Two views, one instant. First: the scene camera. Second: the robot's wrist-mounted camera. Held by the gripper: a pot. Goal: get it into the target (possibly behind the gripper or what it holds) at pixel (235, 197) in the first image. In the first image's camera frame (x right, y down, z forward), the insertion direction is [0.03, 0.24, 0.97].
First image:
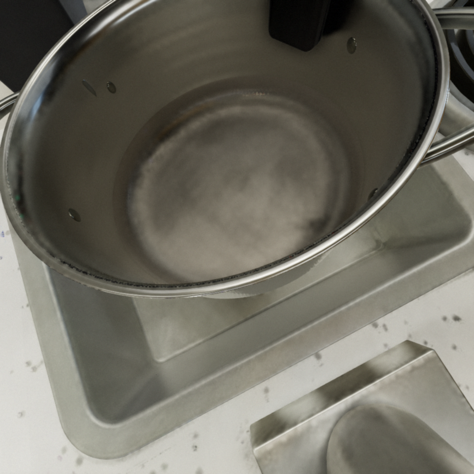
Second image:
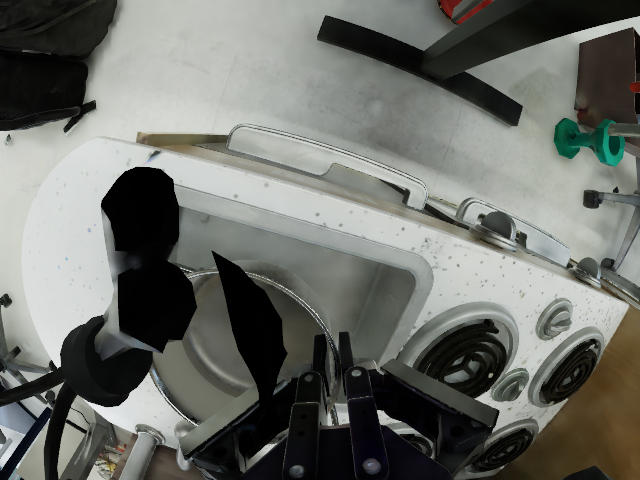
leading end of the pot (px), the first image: (233, 185)
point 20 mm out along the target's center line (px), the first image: (234, 182)
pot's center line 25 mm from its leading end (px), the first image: (221, 154)
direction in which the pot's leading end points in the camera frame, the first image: [0.19, 0.34, 0.92]
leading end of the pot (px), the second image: (255, 331)
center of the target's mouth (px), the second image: (258, 322)
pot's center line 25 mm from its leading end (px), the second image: (247, 345)
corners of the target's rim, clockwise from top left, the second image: (143, 195), (422, 274), (353, 406), (138, 349)
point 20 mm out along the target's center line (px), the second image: (254, 337)
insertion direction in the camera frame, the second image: [-0.02, -0.32, 0.95]
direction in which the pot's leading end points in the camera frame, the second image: [0.03, -0.13, 0.99]
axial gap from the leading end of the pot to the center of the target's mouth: 14.2 mm
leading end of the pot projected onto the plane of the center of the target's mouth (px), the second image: (258, 321)
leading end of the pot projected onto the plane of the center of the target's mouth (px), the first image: (234, 196)

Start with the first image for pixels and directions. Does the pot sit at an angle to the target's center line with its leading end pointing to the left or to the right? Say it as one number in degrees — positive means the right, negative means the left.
+9

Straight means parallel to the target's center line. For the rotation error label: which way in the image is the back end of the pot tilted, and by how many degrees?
Left, 9°

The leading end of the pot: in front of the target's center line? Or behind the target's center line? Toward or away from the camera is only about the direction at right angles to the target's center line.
behind

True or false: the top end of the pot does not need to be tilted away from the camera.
True

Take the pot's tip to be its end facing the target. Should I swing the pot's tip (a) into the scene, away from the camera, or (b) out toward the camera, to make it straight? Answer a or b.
a
